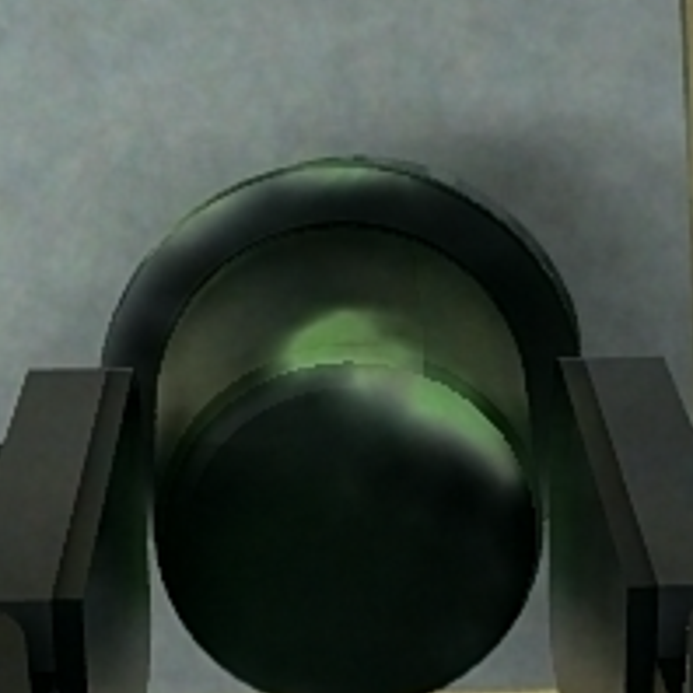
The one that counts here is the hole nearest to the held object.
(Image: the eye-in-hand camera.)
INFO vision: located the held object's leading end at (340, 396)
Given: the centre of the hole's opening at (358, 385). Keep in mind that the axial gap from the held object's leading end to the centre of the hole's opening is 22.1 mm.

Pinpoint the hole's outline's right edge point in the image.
(588, 387)
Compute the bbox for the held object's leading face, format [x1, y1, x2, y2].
[99, 160, 581, 617]
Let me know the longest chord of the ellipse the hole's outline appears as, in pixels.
457 px
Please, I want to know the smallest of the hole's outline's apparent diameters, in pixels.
449 px
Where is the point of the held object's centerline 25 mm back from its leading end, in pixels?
(348, 522)
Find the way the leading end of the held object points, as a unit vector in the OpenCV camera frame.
[-0.01, -0.32, 0.95]
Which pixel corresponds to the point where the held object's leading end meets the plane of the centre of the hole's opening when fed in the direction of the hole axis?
(358, 355)
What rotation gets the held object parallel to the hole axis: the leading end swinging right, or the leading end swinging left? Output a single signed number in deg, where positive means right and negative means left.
5
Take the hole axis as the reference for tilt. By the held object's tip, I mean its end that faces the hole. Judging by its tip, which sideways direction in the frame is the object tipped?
Left
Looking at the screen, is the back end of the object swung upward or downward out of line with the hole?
downward
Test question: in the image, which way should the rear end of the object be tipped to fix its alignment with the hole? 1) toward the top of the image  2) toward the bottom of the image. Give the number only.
1
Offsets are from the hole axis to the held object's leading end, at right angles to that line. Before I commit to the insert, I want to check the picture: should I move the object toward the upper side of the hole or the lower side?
Move it toward the lower side in the picture.
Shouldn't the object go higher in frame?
No
